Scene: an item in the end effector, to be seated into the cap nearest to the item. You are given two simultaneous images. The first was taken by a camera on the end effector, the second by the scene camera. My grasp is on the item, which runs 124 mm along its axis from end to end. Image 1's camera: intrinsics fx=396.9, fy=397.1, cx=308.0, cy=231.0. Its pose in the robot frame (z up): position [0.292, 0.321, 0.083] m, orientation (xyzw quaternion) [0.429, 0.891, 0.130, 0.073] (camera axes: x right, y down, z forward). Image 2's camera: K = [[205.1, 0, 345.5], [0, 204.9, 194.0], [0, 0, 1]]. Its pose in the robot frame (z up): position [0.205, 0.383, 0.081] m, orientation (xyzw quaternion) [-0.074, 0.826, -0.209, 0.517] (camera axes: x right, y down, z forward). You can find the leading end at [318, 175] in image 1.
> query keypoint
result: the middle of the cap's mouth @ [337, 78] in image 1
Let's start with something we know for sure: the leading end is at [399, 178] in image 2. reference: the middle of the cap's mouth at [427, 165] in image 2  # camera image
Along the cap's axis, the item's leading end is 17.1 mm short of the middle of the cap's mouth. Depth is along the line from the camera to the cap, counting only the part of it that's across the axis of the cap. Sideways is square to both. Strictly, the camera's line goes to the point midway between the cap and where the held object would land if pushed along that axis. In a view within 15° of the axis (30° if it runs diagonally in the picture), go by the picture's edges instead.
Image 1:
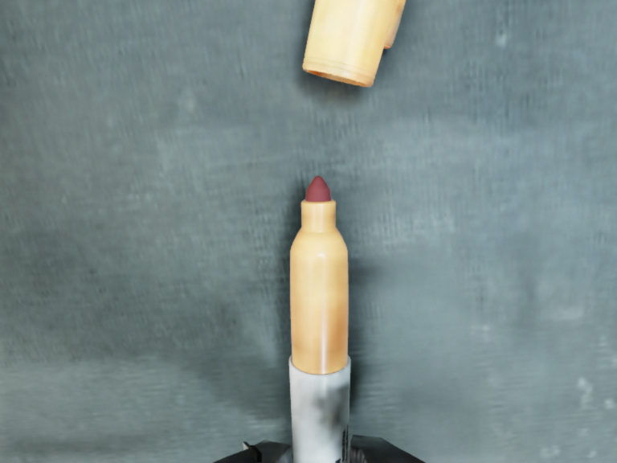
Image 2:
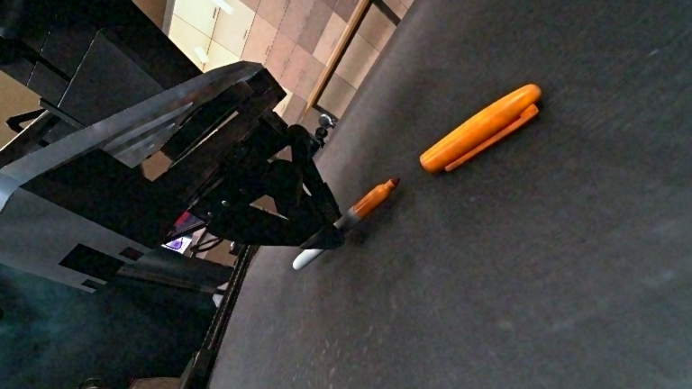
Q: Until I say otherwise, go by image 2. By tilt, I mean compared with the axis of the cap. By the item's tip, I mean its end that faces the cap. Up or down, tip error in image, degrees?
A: Up 4.8°

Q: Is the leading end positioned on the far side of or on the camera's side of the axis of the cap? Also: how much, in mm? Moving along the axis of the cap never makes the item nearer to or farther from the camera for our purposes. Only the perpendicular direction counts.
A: 4 mm to the camera's side

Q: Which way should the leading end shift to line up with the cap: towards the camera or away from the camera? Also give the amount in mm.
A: 4 mm away

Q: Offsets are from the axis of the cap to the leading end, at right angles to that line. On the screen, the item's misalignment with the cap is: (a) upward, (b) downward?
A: (a) upward

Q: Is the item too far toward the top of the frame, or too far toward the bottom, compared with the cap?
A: Too far toward the top

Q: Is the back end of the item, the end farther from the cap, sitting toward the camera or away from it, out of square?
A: Toward the camera

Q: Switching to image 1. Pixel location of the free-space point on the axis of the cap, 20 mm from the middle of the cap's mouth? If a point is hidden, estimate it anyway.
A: [311, 184]

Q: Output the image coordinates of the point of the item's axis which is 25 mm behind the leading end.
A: [319, 303]

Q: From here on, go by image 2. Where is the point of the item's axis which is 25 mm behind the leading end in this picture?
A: [371, 202]

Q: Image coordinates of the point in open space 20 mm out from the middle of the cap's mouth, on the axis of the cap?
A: [401, 183]

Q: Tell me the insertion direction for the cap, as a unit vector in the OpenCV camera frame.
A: [0.55, -0.47, -0.69]

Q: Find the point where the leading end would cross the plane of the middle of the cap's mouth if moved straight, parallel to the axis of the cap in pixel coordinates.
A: [422, 161]

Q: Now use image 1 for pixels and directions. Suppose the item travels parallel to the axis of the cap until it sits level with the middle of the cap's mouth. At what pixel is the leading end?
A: [342, 77]

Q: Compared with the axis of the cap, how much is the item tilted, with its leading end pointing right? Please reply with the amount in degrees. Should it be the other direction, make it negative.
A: -14.5
